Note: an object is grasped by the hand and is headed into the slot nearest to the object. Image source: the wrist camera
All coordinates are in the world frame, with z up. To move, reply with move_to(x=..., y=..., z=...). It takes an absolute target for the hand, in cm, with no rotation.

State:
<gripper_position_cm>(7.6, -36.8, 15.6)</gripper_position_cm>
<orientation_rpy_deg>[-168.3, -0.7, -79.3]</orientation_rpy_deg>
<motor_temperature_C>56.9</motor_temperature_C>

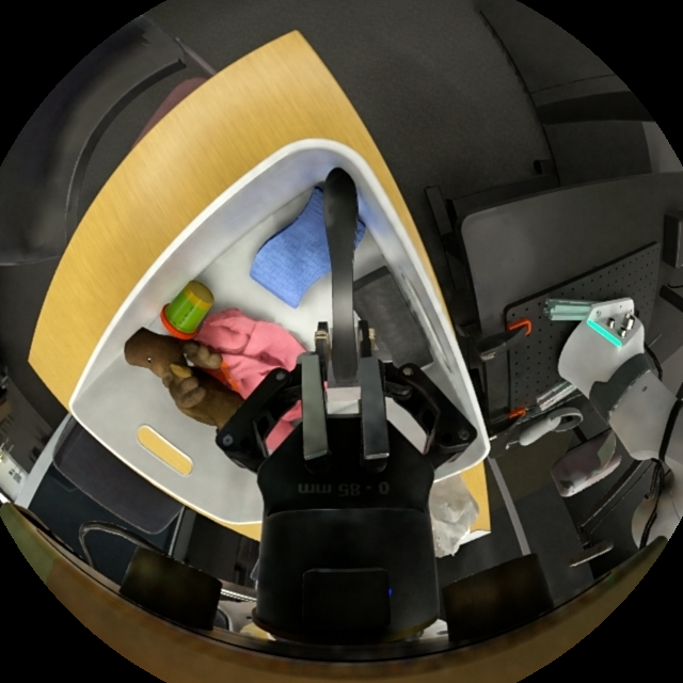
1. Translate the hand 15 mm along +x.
move_to(x=9.1, y=-36.8, z=15.6)
